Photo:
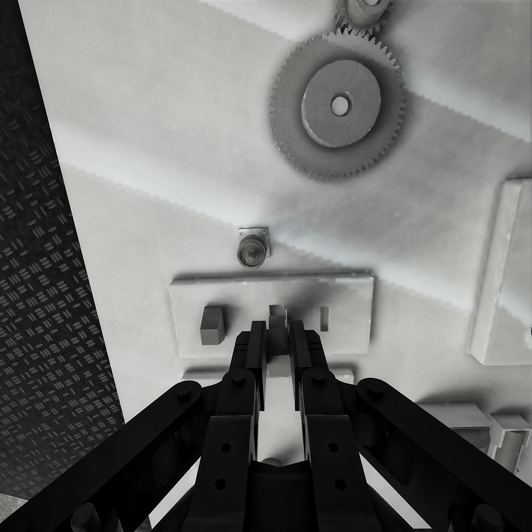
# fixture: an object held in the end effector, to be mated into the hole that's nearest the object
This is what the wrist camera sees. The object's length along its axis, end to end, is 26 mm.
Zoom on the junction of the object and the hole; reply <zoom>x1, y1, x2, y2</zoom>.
<zoom>230, 300, 330, 400</zoom>
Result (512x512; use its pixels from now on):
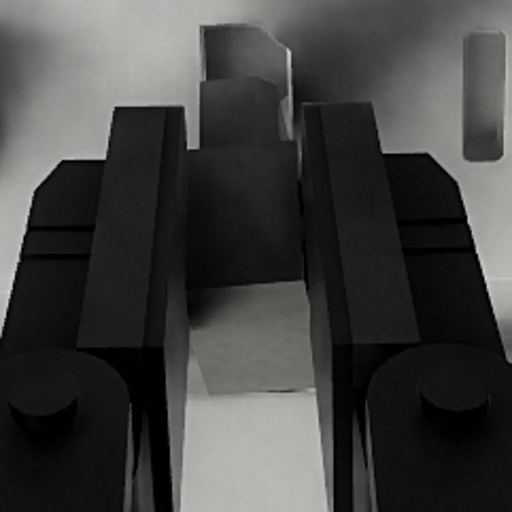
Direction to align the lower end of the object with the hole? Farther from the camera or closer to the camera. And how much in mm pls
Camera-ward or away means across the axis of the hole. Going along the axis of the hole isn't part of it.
0 mm
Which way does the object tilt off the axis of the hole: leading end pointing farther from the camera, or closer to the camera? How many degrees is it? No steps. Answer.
24.6° closer
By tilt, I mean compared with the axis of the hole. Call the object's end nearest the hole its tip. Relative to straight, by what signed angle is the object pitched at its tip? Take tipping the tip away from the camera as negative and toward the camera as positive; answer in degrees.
+24.6°
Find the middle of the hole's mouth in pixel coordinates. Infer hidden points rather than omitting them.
(247, 98)
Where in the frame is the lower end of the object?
(248, 123)
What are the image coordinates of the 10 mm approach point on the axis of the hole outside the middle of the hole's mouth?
(249, 143)
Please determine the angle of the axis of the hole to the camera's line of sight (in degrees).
28.6
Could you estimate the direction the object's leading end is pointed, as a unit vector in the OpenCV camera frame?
[0.01, -0.68, 0.73]
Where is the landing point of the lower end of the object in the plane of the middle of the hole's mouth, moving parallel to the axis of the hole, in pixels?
(247, 96)
